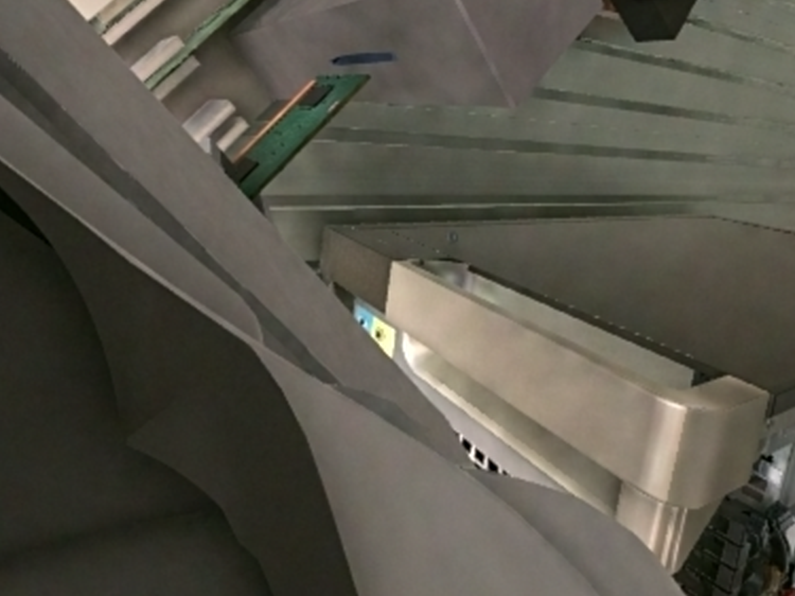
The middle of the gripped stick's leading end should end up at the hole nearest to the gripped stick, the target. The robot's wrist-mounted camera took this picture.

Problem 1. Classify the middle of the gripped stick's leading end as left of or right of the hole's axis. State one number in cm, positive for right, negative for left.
0.0
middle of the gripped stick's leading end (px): [342, 76]
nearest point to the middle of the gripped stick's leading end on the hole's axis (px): [349, 68]
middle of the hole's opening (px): [359, 58]
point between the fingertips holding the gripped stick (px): [219, 179]
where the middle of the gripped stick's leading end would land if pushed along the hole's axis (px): [351, 67]
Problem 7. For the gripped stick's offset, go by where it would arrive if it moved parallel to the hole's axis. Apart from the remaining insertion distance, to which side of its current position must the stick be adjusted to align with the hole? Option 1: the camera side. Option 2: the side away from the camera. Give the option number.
1
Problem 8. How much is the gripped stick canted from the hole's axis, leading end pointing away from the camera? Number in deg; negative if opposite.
-1
